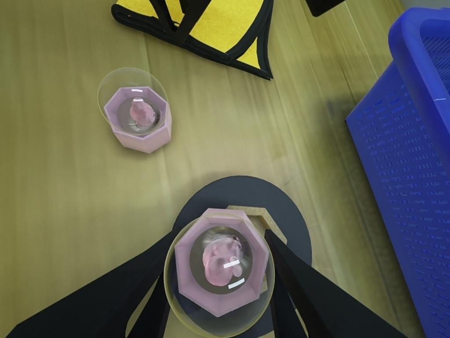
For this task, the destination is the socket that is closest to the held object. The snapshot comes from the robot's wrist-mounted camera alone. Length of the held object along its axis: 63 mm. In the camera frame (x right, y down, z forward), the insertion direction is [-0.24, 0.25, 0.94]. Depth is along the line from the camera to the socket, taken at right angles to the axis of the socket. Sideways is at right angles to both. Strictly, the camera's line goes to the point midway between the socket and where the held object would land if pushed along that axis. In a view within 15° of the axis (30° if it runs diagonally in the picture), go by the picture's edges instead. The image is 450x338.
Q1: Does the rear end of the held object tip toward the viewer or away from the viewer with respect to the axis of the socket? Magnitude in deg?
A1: 13 degrees toward
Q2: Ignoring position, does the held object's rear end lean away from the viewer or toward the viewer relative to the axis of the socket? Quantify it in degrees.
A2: 13 degrees toward
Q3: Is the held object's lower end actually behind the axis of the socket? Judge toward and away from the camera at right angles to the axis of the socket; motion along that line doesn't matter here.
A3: no
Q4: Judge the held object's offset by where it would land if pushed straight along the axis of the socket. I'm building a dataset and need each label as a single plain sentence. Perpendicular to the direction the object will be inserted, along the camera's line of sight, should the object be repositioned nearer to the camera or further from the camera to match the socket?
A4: It should be repositioned further from the camera.
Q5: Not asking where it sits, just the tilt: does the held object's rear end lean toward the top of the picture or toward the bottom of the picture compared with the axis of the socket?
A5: down
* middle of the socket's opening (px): [246, 249]
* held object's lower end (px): [223, 247]
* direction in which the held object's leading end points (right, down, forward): [0.02, 0.22, 0.98]
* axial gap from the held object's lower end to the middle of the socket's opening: 10.6 mm
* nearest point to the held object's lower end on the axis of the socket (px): [252, 251]
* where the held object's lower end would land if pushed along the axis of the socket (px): [219, 245]
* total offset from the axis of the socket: 19.3 mm
